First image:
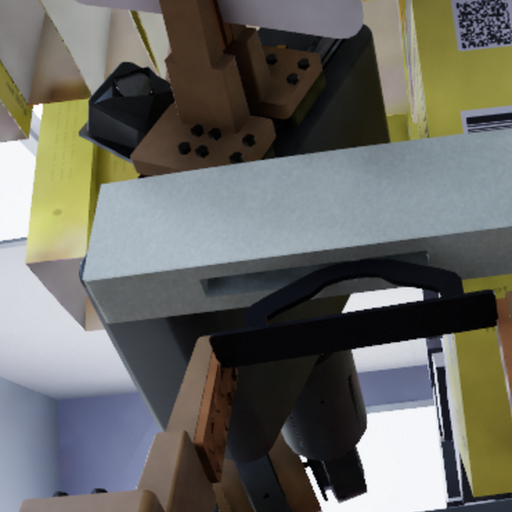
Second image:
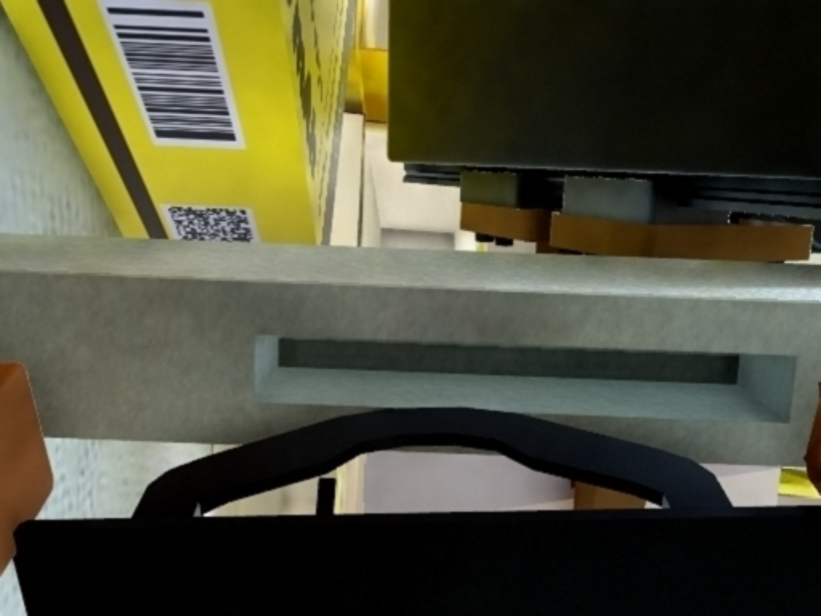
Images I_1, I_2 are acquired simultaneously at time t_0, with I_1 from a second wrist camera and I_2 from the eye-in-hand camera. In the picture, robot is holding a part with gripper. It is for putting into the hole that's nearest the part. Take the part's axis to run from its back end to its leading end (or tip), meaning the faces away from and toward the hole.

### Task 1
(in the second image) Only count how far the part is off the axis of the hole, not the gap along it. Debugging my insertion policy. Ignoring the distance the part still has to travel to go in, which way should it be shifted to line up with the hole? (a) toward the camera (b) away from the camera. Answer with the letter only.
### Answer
a

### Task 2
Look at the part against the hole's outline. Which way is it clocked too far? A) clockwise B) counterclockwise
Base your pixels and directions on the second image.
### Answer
B

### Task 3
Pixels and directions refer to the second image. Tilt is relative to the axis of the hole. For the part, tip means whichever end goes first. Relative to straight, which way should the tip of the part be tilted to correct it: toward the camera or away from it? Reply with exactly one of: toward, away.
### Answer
away

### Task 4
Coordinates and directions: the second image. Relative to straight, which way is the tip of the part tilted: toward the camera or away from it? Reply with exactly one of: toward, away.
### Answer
toward

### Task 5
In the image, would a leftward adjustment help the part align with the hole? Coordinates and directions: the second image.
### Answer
No
